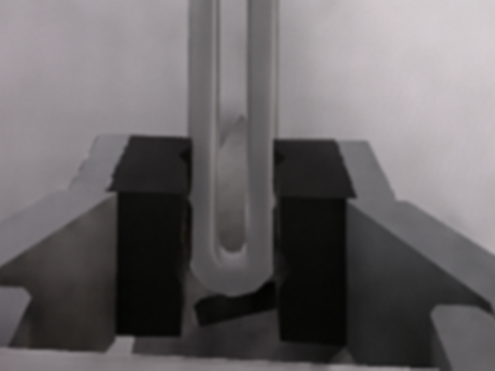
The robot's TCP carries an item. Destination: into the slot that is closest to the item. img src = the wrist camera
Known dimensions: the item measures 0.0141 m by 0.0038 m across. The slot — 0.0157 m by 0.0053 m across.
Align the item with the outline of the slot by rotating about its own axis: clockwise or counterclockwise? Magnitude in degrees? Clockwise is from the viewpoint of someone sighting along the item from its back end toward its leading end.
clockwise, 1°
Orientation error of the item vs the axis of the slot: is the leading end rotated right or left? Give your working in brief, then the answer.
Leading end at (232, 291)
30 mm back along its center line: (232, 93)
If it were straight, that would be at (180, 101)
The difference has a component of 53.1 px right
At about 6.46 px/mm, that's 53.1 / 6.46 = 8.2 mm
Its back end leans asin(8.2 / 30) = 16° that way, so its leading end points left
=> left
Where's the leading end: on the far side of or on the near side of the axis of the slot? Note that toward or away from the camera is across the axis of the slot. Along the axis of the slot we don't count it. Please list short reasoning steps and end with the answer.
Leading end at (232, 291), slot at (240, 302)
Gap along the axis ≈ 3.2 mm
Pushed straight in, it lands at (237, 311)
Its miss has a component of 7.1 px to the near side
Scale that way ≈ 5.13 px/mm
Offset = 7.1 / 5.13 = 1.4 mm
=> near side
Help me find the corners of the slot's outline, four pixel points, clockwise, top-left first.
(194, 300), (287, 277), (290, 305), (190, 329)
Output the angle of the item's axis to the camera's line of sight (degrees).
53°
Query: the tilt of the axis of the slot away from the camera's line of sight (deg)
52°
